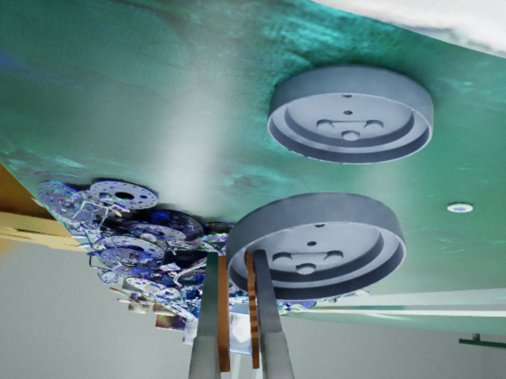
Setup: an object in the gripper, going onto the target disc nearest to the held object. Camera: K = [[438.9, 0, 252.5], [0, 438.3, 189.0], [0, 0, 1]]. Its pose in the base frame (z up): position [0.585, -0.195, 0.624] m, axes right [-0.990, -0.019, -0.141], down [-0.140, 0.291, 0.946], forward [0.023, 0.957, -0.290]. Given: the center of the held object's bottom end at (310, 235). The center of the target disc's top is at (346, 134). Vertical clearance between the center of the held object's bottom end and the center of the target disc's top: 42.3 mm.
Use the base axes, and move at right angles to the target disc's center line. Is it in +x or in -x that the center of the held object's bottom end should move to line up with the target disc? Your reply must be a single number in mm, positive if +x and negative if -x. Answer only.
-9.6
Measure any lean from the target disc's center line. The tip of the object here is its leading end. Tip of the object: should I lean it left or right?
Right.
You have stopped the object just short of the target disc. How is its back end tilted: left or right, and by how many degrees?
Right, 14°
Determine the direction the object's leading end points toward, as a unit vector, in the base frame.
[0.19, 0.31, -0.93]
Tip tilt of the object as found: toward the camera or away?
As found, the tip is tilted 17° away from the camera.
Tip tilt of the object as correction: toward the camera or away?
As correction, the tip should be tilted 17° toward the camera.
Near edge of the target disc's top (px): (352, 93)
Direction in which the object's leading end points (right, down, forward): [-0.07, -0.82, 0.57]
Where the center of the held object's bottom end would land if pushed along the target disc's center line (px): (321, 133)
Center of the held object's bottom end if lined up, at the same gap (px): (337, 238)
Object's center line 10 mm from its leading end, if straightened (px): (307, 262)
